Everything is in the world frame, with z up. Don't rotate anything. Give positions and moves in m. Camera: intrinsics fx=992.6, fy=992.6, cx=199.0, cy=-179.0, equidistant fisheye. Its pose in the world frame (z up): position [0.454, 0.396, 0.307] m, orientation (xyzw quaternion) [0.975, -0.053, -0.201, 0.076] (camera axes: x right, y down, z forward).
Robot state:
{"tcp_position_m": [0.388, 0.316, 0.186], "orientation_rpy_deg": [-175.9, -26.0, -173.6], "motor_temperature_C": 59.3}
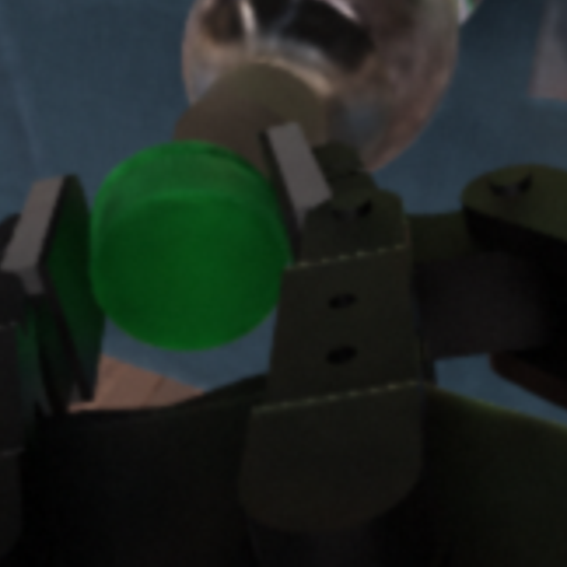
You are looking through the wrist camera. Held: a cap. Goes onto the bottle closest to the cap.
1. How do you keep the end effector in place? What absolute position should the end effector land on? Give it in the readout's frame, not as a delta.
[0.388, 0.316, 0.186]
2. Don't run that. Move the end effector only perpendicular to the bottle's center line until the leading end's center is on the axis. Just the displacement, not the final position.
[0.000, 0.000, 0.000]
